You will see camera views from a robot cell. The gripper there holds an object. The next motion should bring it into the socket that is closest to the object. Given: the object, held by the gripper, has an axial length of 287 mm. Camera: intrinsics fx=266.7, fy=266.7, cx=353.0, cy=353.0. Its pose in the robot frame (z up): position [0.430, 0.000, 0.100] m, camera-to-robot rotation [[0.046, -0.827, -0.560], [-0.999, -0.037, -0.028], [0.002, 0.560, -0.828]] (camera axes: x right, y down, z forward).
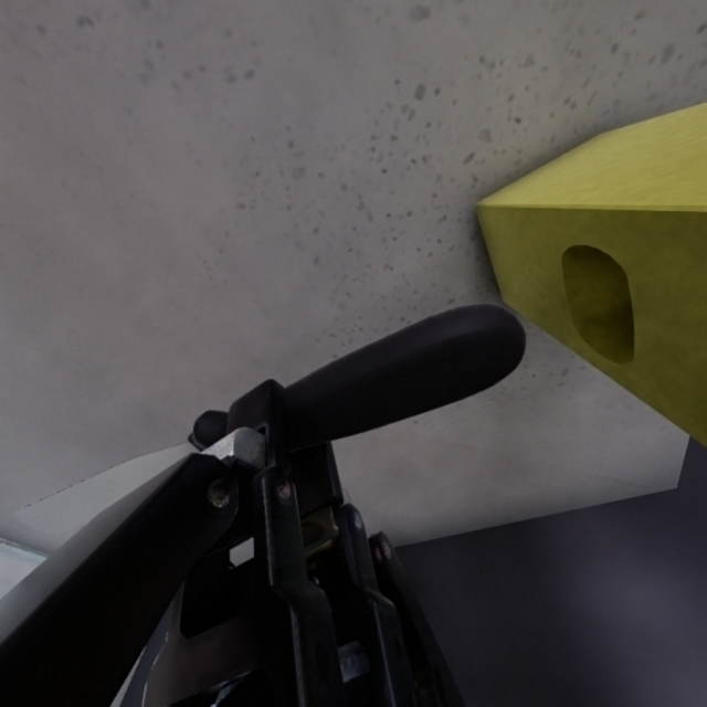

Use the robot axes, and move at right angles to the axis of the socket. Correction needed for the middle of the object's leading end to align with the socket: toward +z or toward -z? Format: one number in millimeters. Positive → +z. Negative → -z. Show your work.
Move toward the bottom of the picture ≈ 2.3 mm, along [-0.65, -0.40, 0.65]
Move further from the camera ≈ -12.7 mm, along [-0.55, -0.34, -0.76]
z: 2.3 × 0.65 + -12.7 × -0.76 = 11.1 mm
Answer: 11.1
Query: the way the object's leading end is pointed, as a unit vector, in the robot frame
[0.52, -0.85, 0.02]
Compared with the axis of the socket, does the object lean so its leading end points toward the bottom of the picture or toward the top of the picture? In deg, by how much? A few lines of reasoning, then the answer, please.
Leading end at (521, 327)
50 mm back along its center line: (374, 385)
If it were straight, that would be at (375, 388)
The difference has a component of 2.7 px toward the top of the picture
At about 2.83 px/mm, that's 2.7 / 2.83 = 1.0 mm
Its rear end leans asin(1.0 / 50) = 1° that way, so its leading end points toward the bottom of the picture
Answer: 1° down
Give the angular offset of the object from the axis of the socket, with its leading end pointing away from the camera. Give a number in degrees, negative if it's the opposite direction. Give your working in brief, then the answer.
If it were straight, the object would be seen about 74° from end-on
It's seen about 75° from end-on
Its rear end leans 75 - 74 = 1° further from the camera, so its leading end points nearer to the camera
Answer: -1
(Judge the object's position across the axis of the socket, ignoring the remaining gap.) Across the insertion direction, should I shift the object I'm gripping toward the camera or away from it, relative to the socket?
I should shift it toward the camera.
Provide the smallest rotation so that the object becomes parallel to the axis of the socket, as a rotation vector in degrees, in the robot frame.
[1, 1, 0]
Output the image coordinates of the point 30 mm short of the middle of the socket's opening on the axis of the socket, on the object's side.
(473, 355)
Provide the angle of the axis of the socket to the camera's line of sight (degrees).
64
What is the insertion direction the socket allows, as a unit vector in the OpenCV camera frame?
[0.87, -0.41, -0.27]
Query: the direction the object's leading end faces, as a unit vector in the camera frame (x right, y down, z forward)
[0.88, -0.39, -0.29]
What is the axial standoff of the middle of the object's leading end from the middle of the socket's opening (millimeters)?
12.7
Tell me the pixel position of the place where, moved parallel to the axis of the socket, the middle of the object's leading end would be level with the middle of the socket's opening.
(567, 308)
